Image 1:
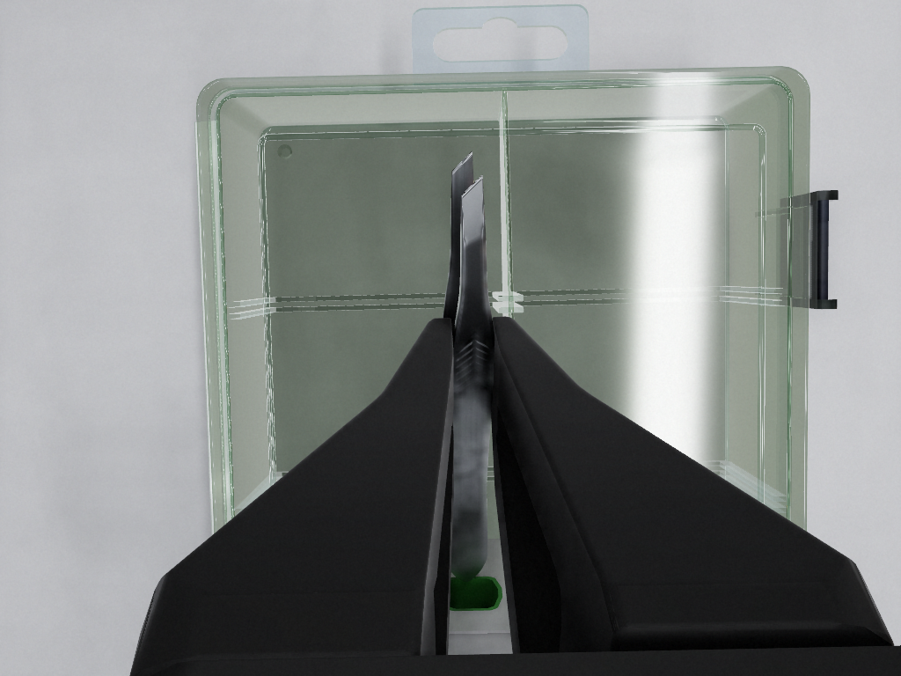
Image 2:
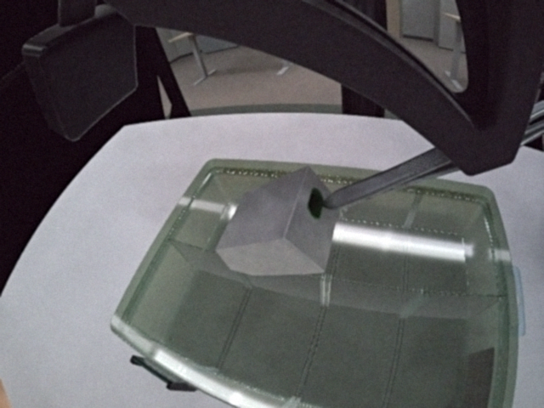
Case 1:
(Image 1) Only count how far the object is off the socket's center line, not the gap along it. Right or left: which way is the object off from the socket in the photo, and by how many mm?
Left, 0.7 mm
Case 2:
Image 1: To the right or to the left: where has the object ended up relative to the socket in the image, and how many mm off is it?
To the left, 0.7 mm
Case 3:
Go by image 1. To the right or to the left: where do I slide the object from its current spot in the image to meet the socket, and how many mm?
To the right, 0.7 mm
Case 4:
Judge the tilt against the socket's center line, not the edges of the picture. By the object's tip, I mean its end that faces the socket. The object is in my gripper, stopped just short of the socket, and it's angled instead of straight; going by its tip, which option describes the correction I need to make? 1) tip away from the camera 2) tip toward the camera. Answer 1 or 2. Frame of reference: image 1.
2
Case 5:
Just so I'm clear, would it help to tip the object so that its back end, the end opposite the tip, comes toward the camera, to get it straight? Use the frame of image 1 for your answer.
No
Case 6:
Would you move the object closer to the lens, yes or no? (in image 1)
Yes
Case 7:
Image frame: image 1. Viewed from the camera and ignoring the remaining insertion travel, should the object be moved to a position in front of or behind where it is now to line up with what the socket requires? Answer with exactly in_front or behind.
in_front
